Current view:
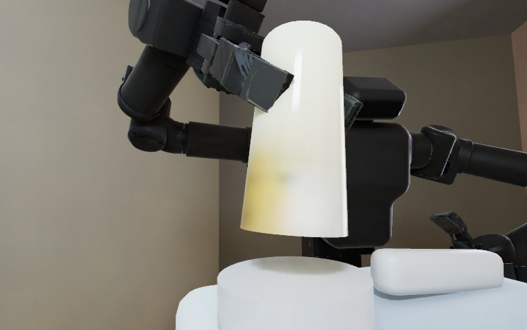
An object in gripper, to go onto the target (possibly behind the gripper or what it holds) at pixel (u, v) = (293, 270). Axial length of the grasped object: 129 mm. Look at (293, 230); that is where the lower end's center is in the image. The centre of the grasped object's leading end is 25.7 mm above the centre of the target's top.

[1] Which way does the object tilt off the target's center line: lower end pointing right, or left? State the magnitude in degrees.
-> left, 4 deg
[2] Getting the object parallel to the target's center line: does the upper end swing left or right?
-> left
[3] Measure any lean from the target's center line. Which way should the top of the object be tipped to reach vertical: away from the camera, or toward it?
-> toward
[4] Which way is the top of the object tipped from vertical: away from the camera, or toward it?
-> away
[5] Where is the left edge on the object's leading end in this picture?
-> (241, 227)
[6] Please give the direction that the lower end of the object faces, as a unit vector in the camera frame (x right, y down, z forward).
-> [-0.06, 0.99, -0.15]
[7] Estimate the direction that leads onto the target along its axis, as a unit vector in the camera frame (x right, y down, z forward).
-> [0.01, 1.00, -0.09]
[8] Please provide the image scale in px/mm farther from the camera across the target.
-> 0.5
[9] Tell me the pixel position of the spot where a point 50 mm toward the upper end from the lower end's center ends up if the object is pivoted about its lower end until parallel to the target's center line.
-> (291, 153)
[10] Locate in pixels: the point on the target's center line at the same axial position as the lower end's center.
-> (292, 230)
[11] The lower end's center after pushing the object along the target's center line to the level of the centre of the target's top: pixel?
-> (294, 272)
